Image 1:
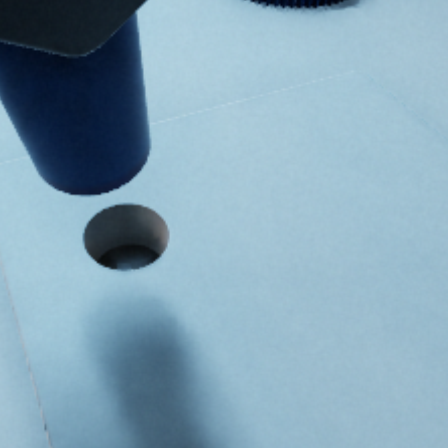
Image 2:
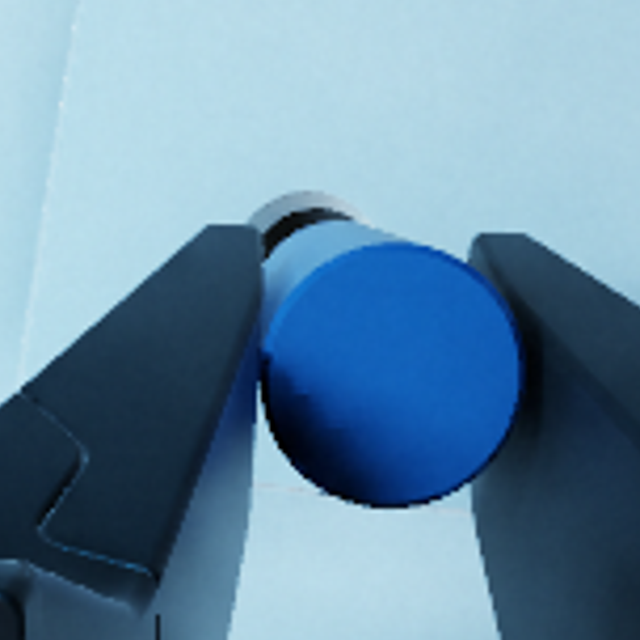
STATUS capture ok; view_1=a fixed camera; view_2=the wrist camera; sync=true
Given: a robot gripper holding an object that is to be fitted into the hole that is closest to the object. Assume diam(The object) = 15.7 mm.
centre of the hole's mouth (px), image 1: [126, 235]
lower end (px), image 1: [92, 148]
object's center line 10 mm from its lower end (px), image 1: [74, 88]
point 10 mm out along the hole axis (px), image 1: [123, 199]
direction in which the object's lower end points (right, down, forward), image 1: [0.05, 0.39, 0.92]
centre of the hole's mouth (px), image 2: [307, 267]
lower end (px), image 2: [338, 307]
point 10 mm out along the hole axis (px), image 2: [299, 259]
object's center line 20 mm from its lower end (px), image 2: [355, 329]
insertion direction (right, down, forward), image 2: [0.18, 0.22, 0.96]
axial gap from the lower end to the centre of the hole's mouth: 27.4 mm
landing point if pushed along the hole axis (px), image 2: [353, 322]
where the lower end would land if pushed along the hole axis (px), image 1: [110, 265]
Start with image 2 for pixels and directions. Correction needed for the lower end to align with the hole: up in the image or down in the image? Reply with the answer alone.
up
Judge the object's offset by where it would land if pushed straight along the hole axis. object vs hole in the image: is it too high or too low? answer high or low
low
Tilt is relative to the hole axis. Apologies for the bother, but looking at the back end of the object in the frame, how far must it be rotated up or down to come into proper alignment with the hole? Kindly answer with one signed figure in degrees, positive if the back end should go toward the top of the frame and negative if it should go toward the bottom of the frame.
+9°
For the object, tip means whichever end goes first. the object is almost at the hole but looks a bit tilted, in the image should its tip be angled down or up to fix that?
its tip should be angled down.
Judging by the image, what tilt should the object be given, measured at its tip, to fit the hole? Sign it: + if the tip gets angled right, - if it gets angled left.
7°
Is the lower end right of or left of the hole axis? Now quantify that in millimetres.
5.0 mm right
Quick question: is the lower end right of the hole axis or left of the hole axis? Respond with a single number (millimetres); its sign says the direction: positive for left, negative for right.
-5.0
